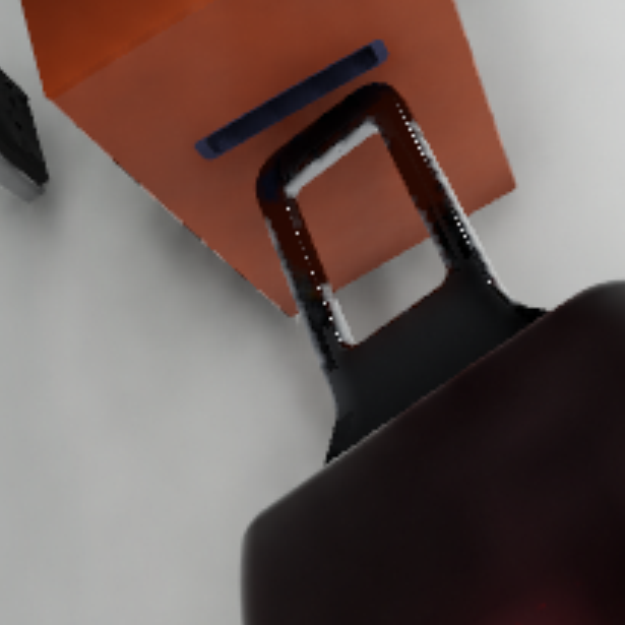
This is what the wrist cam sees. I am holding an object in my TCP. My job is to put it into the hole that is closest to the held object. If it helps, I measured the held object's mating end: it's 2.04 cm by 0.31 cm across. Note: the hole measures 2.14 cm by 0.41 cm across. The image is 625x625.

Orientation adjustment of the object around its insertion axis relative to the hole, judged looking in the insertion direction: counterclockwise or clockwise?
clockwise
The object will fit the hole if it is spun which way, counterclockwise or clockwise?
clockwise
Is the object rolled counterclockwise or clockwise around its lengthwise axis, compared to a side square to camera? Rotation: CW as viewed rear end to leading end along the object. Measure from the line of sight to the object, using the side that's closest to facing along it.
Counterclockwise
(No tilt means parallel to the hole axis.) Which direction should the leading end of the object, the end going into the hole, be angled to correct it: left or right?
left
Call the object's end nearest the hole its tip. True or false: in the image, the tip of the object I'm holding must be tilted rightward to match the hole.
False
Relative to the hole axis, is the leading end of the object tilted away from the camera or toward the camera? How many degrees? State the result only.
Away, 9°
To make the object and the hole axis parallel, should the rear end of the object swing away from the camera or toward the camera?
Away
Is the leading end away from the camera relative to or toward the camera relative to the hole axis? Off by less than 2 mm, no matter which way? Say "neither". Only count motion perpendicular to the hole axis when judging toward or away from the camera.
Away
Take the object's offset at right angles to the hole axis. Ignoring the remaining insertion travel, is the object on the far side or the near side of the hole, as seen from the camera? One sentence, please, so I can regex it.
It is on the far side.
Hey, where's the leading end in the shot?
(319, 125)
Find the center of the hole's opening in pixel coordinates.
(291, 100)
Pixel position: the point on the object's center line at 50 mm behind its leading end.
(497, 505)
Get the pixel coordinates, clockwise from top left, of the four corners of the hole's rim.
(203, 139), (370, 44), (380, 63), (217, 156)
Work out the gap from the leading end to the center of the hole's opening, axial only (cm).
0.2 cm
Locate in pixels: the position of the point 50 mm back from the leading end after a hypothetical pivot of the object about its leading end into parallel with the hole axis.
(526, 514)
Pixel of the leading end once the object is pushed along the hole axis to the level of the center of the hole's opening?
(313, 114)
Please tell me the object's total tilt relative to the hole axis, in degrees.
10°
